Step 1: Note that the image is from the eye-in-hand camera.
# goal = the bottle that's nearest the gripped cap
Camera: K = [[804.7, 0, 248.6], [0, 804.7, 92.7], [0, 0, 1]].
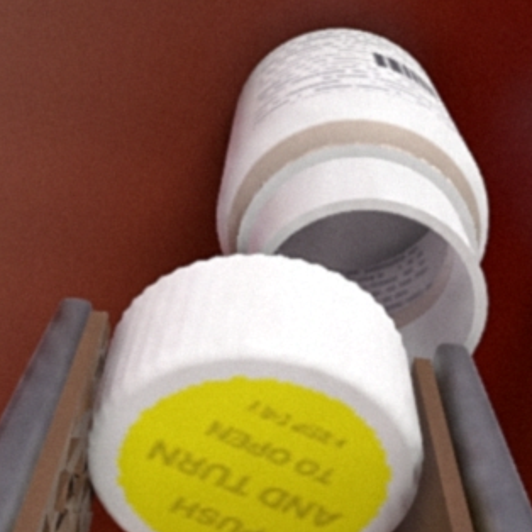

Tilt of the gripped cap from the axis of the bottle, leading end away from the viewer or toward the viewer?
toward

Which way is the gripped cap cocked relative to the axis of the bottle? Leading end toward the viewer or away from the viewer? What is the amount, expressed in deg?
toward, 8°

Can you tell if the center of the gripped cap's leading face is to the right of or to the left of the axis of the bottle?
left

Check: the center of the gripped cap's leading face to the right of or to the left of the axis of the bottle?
left

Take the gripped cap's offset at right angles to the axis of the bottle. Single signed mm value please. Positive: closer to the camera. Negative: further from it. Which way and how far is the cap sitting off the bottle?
-6.1

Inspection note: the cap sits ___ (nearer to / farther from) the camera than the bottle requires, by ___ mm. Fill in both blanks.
Farther from, 6.1 mm

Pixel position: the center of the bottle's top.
[363, 308]

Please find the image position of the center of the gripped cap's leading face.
[257, 373]

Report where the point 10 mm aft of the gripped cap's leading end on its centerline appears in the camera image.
[254, 439]

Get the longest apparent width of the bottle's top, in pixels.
245 px

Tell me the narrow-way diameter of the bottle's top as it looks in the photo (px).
211 px

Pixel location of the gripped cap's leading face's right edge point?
[407, 371]

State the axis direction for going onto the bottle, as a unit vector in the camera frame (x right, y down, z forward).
[0.05, -0.31, 0.95]

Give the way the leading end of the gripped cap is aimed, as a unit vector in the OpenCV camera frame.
[0.04, -0.44, 0.89]

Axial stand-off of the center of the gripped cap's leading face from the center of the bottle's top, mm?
4.7 mm

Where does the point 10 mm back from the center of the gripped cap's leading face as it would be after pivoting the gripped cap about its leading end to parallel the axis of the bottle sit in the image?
[253, 430]

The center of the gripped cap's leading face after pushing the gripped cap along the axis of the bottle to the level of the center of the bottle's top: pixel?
[258, 351]
